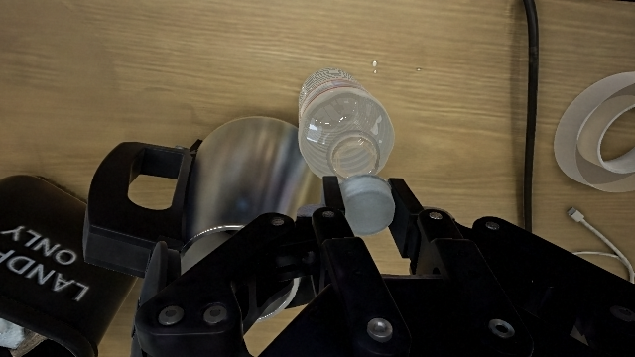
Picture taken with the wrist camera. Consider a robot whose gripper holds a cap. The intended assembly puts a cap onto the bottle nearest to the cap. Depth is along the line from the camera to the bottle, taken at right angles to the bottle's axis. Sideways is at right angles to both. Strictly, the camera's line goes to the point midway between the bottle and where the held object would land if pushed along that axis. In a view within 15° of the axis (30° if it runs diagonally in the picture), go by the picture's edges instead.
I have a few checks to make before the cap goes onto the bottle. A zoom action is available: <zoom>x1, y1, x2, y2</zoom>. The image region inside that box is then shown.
<zoom>280, 140, 420, 280</zoom>
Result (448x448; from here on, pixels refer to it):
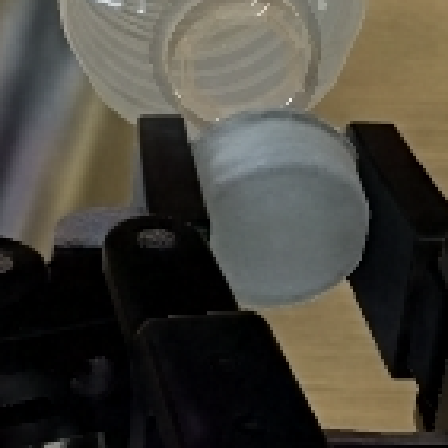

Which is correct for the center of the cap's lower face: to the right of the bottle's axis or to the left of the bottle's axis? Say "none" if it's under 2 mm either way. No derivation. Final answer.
left

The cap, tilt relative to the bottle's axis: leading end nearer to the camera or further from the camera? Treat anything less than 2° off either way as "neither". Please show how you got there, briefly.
Leading end at [264, 189]
10 mm back along its center line: [275, 230]
If it were straight, that would be at [276, 221]
The difference has a component of 8.9 px further from the camera
At about 6.22 px/mm, that's 8.9 / 6.22 = 1.4 mm
Its rear end leans asin(1.4 / 10) = 8° that way, so its leading end points nearer to the camera
=> nearer

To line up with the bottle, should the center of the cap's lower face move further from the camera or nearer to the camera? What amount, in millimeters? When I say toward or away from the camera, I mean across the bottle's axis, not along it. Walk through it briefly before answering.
Leading end at [264, 189], bottle at [245, 74]
Gap along the axis ≈ 28.4 mm
Pushed straight on, it lands at [237, 115]
Its miss has a component of 35.3 px further from the camera
Scale that way ≈ 5.4 px/mm
Offset = 35.3 / 5.4 = 6.5 mm
=> nearer, 6.5 mm

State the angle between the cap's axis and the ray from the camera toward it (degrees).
37°

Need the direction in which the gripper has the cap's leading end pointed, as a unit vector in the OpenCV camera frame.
[-0.04, -0.53, 0.85]
